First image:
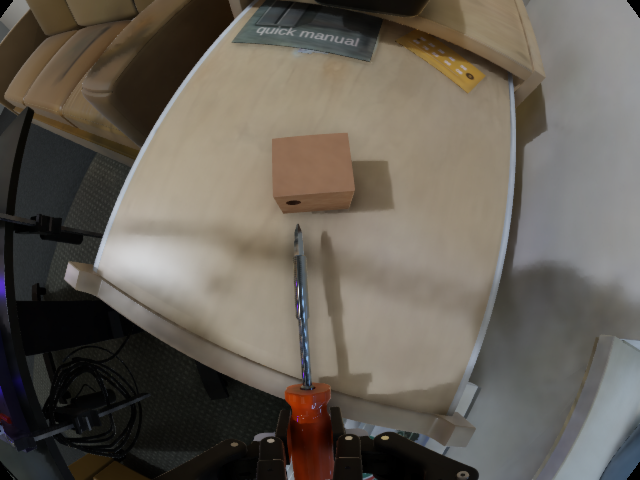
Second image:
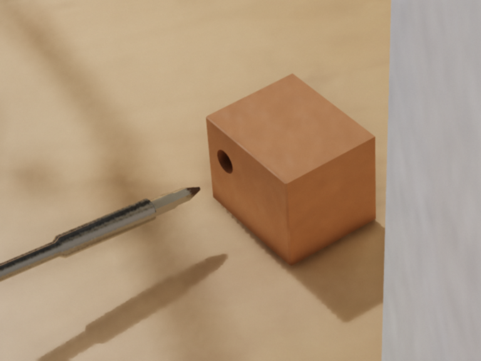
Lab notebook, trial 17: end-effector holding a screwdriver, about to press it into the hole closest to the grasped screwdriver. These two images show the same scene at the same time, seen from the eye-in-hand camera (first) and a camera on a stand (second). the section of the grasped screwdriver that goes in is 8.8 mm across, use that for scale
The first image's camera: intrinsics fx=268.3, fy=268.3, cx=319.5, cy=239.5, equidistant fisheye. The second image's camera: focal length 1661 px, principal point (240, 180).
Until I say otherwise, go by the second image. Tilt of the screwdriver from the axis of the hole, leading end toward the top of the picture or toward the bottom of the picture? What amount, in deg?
down, 4°

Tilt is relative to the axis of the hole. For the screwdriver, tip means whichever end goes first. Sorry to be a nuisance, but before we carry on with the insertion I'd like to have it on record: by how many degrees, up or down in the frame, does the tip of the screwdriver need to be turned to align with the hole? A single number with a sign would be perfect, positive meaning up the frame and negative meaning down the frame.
+4°

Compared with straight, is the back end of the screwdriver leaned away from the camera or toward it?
Toward the camera

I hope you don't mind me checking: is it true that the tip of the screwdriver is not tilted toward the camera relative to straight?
Yes

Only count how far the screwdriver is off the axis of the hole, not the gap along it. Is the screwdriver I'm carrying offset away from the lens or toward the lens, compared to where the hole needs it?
It's offset away from the lens.

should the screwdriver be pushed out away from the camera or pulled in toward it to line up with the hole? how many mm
pulled in toward the camera, 2.1 mm
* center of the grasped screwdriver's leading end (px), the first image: (297, 224)
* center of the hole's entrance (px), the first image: (293, 202)
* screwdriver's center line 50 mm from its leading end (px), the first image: (301, 300)
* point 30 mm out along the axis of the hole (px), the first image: (296, 248)
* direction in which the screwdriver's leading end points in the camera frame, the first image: [-0.06, -0.97, 0.25]
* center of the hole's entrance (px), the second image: (224, 161)
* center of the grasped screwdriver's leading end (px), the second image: (199, 188)
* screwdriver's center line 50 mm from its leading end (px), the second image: (84, 237)
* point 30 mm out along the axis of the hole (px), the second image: (158, 195)
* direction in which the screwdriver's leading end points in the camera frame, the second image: [0.81, -0.35, 0.47]
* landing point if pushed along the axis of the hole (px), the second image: (228, 173)
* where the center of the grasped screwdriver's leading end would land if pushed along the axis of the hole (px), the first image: (296, 204)

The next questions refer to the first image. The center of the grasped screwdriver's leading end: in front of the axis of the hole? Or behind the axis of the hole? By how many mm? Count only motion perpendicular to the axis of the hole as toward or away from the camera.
behind, 4.4 mm

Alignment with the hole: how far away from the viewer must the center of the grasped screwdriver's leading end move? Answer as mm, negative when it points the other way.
-4.4
